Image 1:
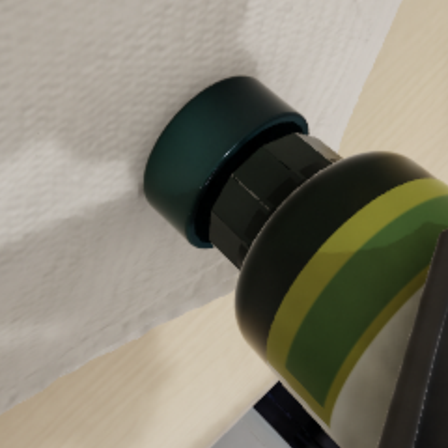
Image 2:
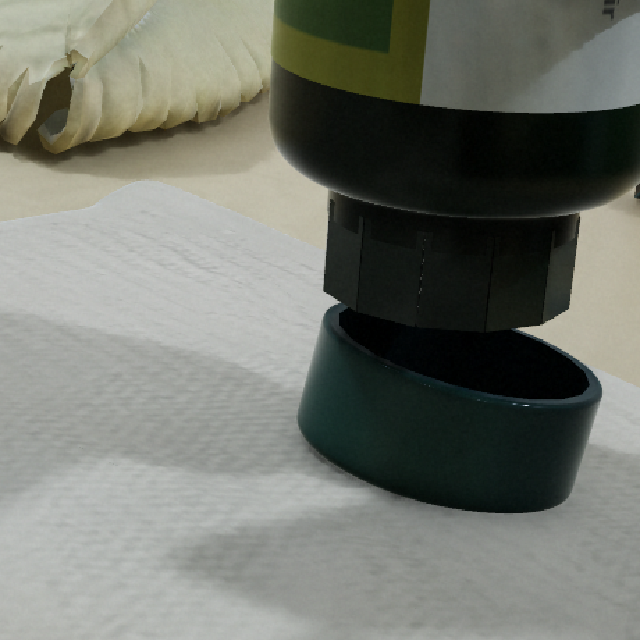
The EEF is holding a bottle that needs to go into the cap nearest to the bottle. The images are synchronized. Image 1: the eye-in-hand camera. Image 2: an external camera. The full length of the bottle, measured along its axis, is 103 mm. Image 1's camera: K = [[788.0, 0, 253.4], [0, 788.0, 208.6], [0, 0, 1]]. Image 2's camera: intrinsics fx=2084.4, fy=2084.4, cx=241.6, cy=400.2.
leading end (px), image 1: [269, 197]
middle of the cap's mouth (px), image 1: [250, 183]
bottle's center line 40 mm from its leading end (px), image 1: [400, 315]
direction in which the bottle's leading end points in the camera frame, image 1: [-0.62, -0.57, 0.54]
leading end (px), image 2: [444, 289]
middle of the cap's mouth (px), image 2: [463, 350]
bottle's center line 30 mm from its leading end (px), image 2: [467, 66]
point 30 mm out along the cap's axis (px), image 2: [525, 135]
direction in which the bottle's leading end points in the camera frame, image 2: [-0.06, 0.93, 0.36]
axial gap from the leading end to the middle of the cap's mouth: 7.6 mm
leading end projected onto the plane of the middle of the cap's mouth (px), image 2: [429, 342]
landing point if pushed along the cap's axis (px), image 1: [245, 176]

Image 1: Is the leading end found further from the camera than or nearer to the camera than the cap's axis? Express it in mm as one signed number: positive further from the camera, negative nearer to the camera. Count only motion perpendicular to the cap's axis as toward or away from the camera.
-4.7

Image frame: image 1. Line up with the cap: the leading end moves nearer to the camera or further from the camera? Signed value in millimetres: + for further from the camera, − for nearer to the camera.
+4.7

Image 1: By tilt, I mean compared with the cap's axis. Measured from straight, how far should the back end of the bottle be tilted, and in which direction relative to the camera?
10°, away from the camera

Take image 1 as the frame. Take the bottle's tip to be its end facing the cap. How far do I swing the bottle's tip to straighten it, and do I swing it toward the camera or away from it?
10°, toward the camera
